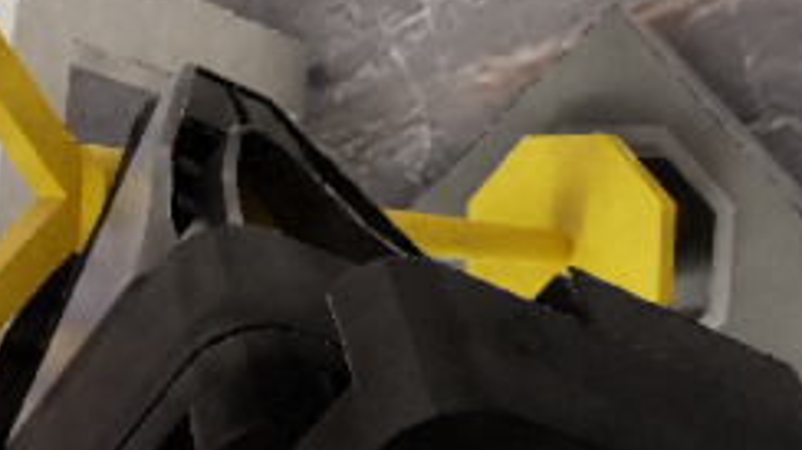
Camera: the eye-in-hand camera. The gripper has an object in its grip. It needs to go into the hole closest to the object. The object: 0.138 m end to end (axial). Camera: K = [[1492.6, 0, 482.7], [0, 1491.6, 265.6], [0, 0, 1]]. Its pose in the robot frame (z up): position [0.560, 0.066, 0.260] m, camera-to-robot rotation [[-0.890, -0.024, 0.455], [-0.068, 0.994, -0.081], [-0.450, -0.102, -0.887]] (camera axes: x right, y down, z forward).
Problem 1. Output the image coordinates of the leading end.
[574, 250]

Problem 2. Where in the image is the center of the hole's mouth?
[601, 257]

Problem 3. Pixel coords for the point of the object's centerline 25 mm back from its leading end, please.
[490, 241]

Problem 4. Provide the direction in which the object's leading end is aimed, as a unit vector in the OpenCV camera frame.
[0.57, 0.04, 0.82]

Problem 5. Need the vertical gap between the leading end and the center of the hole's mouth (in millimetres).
4.9

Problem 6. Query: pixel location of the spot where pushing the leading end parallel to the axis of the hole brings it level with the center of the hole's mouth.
[585, 253]

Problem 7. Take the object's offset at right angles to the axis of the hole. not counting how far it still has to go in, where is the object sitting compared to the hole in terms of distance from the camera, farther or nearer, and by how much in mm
farther, 3.1 mm

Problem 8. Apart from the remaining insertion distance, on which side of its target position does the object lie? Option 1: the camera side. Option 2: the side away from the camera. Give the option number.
2

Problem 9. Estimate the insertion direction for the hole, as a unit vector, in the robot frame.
[0.00, 0.00, -1.00]

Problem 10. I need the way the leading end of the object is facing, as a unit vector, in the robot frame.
[-0.14, -0.06, -0.99]

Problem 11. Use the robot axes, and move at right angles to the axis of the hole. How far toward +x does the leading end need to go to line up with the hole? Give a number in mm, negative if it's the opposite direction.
-3.1

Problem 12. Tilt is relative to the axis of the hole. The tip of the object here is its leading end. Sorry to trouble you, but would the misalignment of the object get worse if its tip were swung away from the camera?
No

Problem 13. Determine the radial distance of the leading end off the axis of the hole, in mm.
3.1
